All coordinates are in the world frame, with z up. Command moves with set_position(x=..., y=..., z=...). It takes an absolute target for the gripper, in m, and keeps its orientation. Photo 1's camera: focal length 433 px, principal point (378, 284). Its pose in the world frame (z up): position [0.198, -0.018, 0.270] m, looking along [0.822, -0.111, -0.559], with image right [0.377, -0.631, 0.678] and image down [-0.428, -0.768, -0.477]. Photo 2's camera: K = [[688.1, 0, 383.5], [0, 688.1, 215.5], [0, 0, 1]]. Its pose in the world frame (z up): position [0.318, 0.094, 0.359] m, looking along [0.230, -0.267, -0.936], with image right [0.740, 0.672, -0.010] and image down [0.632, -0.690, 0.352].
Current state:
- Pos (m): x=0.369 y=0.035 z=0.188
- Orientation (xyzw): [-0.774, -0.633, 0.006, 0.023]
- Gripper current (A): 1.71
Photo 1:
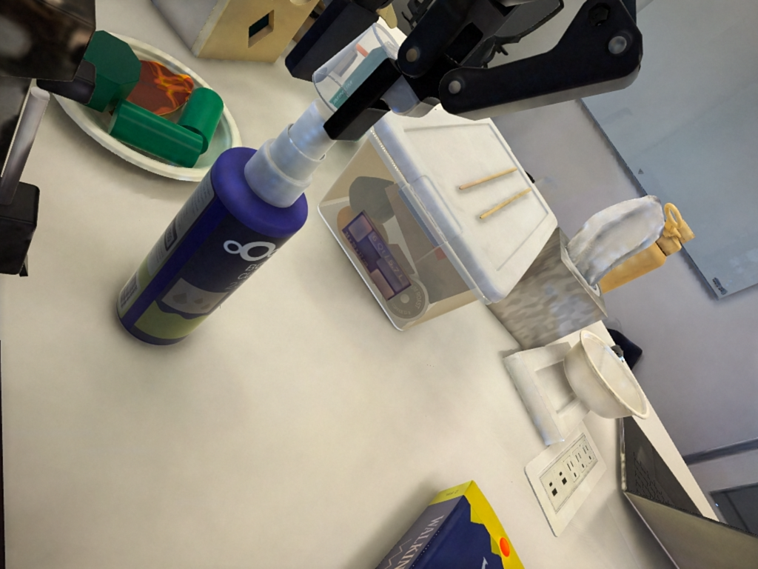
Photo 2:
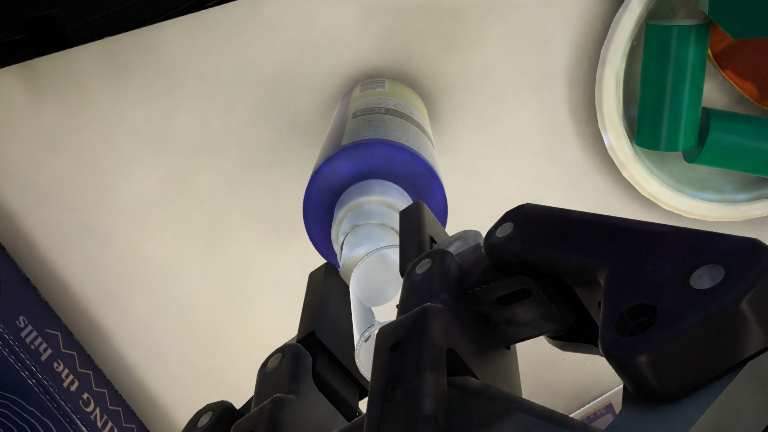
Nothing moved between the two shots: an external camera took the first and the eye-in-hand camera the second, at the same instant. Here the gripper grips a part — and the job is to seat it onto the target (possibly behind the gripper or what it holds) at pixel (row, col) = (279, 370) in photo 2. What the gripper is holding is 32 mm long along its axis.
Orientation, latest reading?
[-0.774, -0.633, 0.006, 0.023]
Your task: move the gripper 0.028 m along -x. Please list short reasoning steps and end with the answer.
Now at x=0.369 y=0.035 z=0.188
Move by x=-0.028 y=0.000 z=0.000
x: 0.369 - 0.028 = 0.341
y: 0.035 + 0.000 = 0.035
z: 0.188 + 0.000 = 0.188
Answer: set_position(x=0.341, y=0.035, z=0.188)
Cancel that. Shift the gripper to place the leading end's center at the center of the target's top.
set_position(x=0.363, y=0.030, z=0.185)
